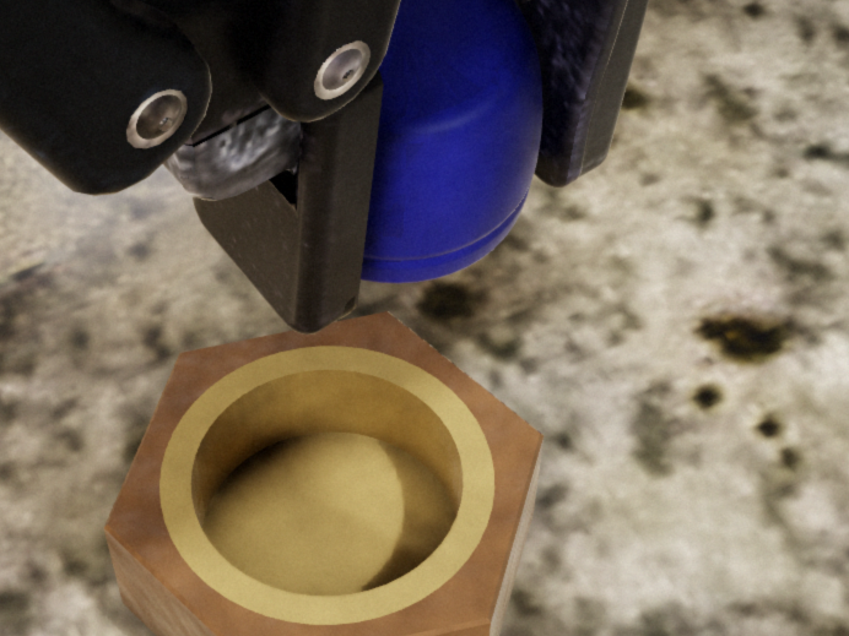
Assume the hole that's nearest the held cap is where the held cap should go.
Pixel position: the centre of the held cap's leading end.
(390, 181)
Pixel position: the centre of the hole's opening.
(327, 478)
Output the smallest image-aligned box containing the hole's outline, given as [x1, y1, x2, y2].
[191, 369, 463, 595]
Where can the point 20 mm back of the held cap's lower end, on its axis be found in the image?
(401, 53)
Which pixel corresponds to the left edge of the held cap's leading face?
(255, 179)
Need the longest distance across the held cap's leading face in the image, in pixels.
268 px
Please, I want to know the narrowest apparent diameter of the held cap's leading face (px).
208 px
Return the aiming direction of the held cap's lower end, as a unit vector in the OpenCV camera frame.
[-0.04, 0.49, 0.87]
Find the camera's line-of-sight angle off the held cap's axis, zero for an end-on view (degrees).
40°
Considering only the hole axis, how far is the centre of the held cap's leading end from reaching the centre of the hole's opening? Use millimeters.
30.8 mm
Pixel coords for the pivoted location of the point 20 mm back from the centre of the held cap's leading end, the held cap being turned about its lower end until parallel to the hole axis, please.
(391, 44)
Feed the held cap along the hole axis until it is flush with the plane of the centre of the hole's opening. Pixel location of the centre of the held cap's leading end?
(389, 351)
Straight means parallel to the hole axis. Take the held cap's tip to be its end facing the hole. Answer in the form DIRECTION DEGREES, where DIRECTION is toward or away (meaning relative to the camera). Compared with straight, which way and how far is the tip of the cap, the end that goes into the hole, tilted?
away 4
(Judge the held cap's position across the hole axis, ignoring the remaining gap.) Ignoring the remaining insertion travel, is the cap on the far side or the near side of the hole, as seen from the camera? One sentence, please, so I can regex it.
It is on the far side.
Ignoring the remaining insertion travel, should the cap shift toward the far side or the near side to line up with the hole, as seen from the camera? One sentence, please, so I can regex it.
It should shift toward the near side.
